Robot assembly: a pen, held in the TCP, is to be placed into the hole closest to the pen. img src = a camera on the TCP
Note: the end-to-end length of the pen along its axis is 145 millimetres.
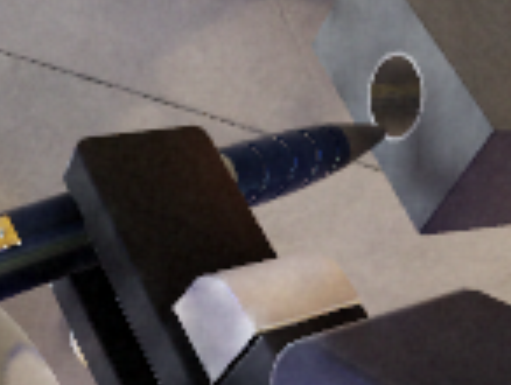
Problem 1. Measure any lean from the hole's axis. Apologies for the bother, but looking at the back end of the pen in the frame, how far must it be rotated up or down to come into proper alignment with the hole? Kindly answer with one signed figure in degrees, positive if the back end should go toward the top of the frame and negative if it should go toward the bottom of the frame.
+10°

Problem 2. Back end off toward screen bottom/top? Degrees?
Toward screen bottom, 10°

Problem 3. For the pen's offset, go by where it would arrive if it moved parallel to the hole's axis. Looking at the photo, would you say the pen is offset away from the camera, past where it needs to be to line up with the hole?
No

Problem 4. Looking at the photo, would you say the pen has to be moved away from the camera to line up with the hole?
Yes

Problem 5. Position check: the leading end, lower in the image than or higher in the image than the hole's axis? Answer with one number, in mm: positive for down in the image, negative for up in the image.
6.8

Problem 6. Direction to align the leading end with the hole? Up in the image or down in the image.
up

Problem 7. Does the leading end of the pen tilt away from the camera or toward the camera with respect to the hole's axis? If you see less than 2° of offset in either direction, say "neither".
away

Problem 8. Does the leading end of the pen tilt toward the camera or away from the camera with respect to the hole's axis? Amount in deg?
away, 14°
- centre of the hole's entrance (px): (394, 96)
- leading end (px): (380, 132)
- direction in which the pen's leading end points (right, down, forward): [0.57, -0.27, 0.78]
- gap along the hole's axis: 8.1 mm
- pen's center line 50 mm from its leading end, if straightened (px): (128, 141)
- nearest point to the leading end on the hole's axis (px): (361, 96)
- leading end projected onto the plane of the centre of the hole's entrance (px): (413, 131)
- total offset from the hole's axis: 9.0 mm
